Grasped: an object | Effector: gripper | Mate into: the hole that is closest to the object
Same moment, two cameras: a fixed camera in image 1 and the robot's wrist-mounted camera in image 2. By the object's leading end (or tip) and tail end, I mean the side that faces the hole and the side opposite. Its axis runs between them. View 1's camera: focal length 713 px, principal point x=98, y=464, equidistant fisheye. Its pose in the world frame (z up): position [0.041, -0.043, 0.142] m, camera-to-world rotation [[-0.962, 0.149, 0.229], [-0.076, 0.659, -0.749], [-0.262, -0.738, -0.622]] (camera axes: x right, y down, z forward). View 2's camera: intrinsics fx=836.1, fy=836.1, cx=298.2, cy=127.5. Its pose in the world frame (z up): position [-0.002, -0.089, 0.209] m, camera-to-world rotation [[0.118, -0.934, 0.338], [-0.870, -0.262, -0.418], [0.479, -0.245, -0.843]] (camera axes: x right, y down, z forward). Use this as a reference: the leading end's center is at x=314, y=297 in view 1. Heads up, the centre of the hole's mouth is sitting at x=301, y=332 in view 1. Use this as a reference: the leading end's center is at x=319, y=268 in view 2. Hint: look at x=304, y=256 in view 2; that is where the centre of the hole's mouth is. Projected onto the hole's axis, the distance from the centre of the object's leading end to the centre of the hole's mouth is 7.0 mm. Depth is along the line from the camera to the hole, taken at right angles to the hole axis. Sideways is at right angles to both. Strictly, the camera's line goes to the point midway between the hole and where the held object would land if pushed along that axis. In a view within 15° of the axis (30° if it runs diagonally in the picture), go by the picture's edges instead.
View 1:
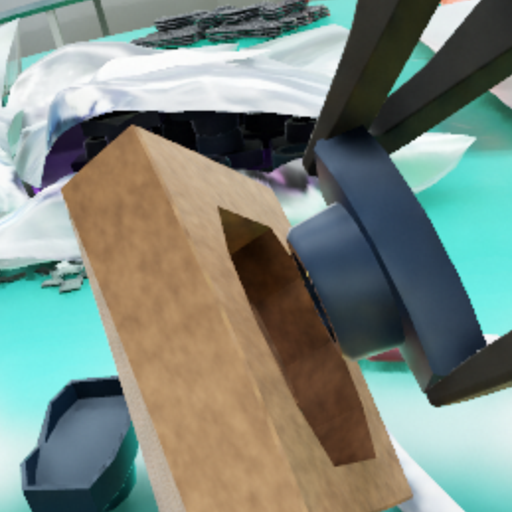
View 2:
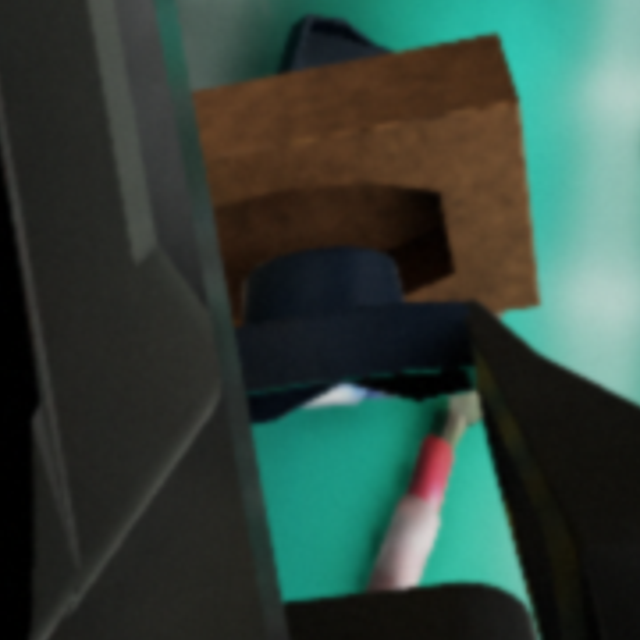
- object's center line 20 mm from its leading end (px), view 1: x=406, y=256
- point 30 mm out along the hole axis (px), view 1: x=429, y=258
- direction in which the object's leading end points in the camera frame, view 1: [-0.88, 0.39, 0.29]
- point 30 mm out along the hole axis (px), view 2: x=303, y=390
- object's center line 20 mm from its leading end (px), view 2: x=330, y=378
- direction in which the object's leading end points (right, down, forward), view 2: [-0.09, -0.87, 0.48]
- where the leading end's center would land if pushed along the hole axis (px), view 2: x=318, y=241
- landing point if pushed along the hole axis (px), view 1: x=285, y=314
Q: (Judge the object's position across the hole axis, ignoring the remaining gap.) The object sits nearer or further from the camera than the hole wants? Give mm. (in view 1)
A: Nearer, 2.4 mm.
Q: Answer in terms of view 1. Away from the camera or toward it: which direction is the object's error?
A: Toward the camera.
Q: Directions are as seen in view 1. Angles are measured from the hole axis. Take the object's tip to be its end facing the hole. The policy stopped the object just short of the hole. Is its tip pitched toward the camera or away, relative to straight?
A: Its tip is pitched toward the camera.
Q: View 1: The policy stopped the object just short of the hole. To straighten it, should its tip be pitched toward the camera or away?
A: Its tip should be pitched away from the camera.
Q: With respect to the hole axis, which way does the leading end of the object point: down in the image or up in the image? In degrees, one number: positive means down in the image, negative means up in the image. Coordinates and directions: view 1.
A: -6.3
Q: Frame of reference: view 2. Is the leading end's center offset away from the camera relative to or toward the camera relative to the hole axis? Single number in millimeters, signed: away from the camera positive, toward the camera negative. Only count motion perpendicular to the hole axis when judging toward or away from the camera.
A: -4.4
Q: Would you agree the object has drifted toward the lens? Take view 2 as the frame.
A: Yes
